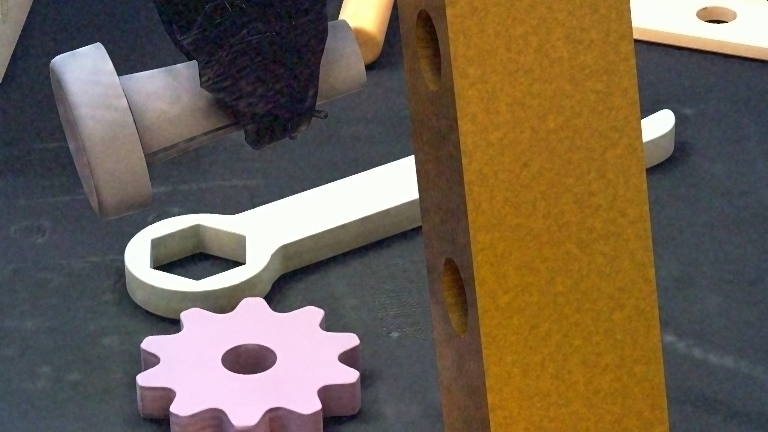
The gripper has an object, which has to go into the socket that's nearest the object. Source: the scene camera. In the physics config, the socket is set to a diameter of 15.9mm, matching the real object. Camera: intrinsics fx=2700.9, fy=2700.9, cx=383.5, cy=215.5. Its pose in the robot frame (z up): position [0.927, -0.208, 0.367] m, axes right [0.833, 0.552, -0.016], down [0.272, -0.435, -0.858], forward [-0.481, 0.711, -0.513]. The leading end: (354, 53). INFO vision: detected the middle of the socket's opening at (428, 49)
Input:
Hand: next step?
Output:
Swing the object's back end 8° up in the image and 3° closer to the camera, pivoting on its leading end. Shift the object 1.5 mm down in the image and 2.8 mm farther from the camera. Then guide it straight in.
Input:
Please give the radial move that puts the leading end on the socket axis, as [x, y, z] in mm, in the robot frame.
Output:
[-1.3, 1.1, -2.7]
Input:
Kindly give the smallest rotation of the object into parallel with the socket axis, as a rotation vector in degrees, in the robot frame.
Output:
[-7, 5, -1]
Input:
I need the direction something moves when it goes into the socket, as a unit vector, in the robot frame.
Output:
[0.63, 0.77, 0.00]
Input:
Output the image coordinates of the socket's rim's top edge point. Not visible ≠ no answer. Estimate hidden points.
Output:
(422, 8)
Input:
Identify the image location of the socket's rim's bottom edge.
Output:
(434, 90)
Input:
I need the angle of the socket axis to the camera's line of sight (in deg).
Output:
74°
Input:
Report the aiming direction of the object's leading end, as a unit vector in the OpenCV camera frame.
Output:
[0.93, -0.30, 0.19]
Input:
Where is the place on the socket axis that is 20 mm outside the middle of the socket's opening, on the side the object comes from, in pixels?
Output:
(328, 65)
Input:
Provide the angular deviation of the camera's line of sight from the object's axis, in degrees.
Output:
79°
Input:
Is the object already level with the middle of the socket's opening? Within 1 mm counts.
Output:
No
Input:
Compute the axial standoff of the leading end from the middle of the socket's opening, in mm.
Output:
15.4 mm
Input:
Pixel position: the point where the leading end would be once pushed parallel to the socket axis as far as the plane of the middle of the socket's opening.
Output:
(431, 41)
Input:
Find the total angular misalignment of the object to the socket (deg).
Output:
9°
